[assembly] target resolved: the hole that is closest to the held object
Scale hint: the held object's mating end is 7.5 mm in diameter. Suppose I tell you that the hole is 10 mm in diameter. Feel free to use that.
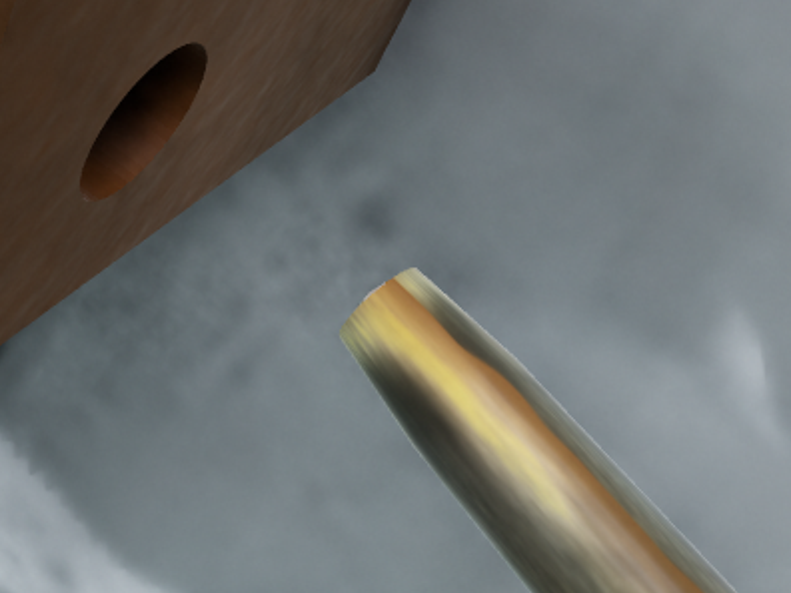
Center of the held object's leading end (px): (369,292)
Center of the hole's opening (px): (145,122)
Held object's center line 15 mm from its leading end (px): (554,507)
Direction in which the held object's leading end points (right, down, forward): [-0.64, -0.71, 0.31]
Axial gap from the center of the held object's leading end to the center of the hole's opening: 13.7 mm
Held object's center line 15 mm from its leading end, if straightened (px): (596,460)
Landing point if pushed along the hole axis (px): (175,148)

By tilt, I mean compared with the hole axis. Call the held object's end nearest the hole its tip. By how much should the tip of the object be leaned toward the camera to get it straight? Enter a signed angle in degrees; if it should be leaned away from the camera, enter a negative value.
5.2°

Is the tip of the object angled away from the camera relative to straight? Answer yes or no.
yes

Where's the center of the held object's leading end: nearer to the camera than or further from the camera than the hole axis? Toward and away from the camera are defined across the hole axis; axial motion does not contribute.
Further

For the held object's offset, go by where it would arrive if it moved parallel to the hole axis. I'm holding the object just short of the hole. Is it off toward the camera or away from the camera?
It's off away from the camera.

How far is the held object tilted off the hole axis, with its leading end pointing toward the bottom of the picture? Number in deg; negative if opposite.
-12.5
